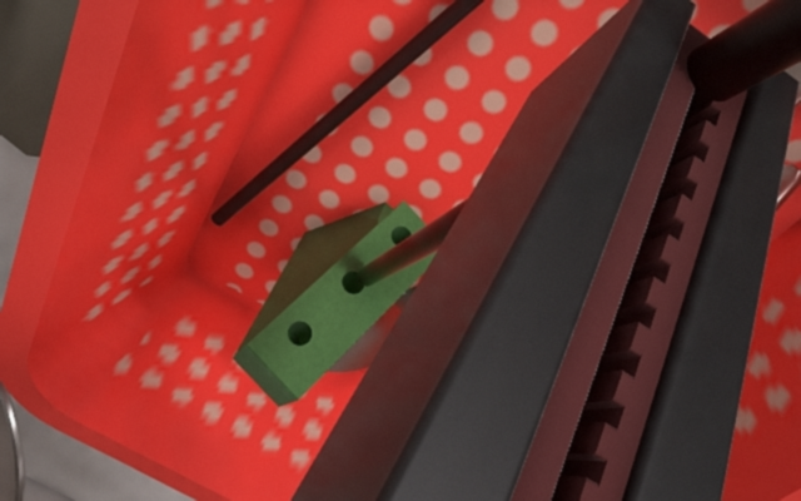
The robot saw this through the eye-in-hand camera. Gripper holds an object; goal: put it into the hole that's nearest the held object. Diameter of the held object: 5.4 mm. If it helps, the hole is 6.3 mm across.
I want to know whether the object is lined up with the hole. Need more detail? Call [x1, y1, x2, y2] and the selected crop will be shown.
[300, 210, 430, 340]
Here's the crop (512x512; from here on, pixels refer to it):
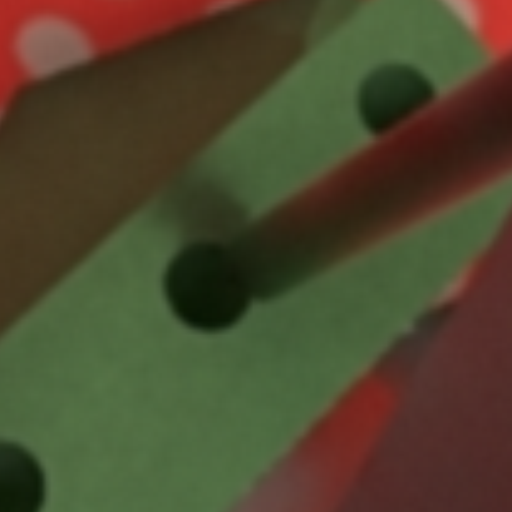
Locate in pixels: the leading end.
(260, 262)
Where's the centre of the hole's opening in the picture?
(208, 286)
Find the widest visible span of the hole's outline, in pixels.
93 px
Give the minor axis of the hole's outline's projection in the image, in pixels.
86 px
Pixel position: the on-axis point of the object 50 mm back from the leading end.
(499, 121)
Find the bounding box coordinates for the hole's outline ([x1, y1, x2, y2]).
[163, 241, 251, 331]
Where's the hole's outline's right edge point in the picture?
(252, 290)
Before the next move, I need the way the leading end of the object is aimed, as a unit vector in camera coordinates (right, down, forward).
[-0.29, 0.18, 0.94]
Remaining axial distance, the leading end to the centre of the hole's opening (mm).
3 mm
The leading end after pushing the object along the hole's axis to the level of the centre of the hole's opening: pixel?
(248, 272)
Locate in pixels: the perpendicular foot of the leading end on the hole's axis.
(220, 277)
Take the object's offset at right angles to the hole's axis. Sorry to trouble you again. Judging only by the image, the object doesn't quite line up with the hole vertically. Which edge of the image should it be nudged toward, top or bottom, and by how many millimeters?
Bottom, 1 mm
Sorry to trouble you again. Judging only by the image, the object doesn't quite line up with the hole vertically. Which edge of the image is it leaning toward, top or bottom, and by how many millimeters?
Top, 1 mm
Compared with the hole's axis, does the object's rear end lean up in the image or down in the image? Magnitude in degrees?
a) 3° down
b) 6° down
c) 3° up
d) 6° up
b
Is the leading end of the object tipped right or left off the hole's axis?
right
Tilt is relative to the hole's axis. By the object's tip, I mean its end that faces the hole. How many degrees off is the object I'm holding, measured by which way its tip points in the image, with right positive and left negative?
3°
